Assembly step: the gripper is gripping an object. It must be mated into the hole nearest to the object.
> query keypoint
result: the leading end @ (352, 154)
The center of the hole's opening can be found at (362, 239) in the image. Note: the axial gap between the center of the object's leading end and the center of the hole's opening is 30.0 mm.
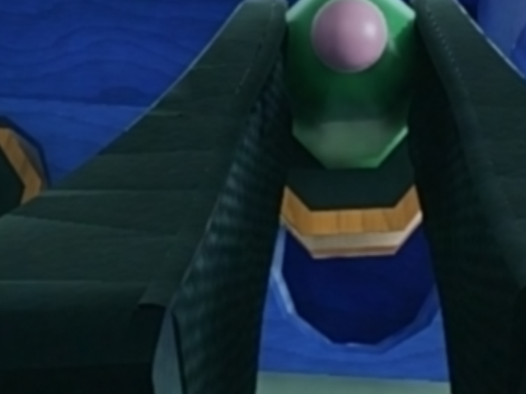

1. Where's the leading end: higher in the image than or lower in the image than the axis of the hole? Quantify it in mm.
14 mm higher
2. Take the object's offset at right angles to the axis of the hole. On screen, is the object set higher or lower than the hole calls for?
higher
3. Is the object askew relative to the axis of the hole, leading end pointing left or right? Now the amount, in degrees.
1 deg right
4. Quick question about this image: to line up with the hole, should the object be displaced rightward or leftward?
It should be displaced rightward.
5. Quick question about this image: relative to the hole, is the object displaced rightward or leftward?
It's displaced leftward.
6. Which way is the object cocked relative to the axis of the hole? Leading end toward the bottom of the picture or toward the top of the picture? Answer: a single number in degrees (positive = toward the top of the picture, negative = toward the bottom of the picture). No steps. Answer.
0
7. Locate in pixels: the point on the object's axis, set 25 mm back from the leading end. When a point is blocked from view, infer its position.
(351, 129)
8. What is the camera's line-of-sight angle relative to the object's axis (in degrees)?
11
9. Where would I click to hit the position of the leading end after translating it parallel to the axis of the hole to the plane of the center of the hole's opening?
(351, 178)
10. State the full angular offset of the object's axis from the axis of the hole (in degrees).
1
